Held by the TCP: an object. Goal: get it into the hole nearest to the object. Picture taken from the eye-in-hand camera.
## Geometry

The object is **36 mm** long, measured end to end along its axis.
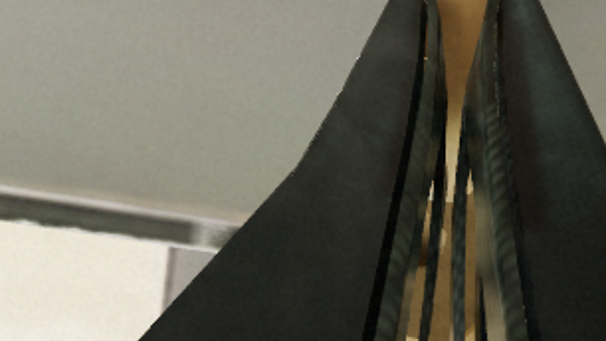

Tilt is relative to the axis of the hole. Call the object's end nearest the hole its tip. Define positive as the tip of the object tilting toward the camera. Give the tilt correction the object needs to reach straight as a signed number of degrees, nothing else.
-5
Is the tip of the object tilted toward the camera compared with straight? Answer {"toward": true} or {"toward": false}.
{"toward": true}
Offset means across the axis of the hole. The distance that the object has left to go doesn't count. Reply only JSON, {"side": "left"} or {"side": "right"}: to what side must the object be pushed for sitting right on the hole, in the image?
{"side": "left"}
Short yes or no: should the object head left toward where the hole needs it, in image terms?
Yes
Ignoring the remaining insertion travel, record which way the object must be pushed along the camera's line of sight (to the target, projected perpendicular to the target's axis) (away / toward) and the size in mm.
Away, 2.7 mm
